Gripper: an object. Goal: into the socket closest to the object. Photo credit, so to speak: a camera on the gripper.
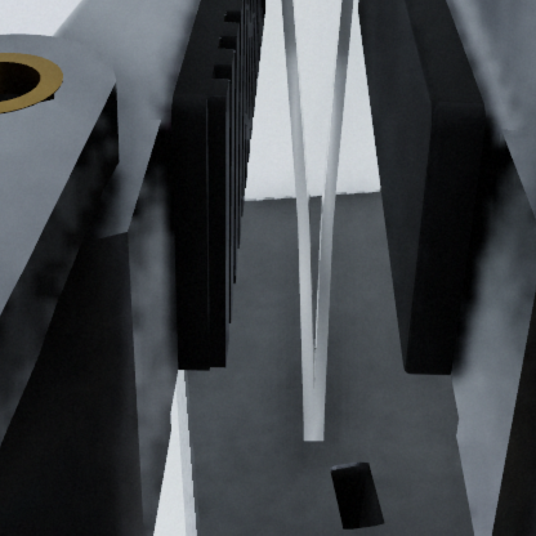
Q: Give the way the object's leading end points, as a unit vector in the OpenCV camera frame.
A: [-0.01, 0.99, 0.17]
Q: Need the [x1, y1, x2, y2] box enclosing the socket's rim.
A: [329, 460, 385, 530]
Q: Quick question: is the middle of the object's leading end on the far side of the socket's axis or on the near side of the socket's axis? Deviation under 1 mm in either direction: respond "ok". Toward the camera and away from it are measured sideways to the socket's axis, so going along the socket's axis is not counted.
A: far side
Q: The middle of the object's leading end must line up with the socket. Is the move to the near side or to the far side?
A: near side
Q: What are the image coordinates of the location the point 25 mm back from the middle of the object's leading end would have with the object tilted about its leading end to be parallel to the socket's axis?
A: (327, 290)
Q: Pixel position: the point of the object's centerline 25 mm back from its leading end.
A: (315, 249)
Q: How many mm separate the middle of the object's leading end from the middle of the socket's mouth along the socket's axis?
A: 3.2 mm
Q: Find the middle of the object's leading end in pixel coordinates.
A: (313, 427)
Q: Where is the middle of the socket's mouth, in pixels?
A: (356, 494)
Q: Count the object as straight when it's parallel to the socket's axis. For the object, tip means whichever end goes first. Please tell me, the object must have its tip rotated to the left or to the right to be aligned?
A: To the left.
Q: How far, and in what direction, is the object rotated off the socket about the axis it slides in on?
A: 12 degrees clockwise
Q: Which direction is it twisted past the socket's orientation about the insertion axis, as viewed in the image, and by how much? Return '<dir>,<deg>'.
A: clockwise,12
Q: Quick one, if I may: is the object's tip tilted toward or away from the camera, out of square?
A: Toward
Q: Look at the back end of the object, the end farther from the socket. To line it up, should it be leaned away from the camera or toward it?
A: Toward it
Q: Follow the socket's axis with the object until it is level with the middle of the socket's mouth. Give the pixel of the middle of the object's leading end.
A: (312, 442)
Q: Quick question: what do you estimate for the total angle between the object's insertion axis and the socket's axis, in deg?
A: 20
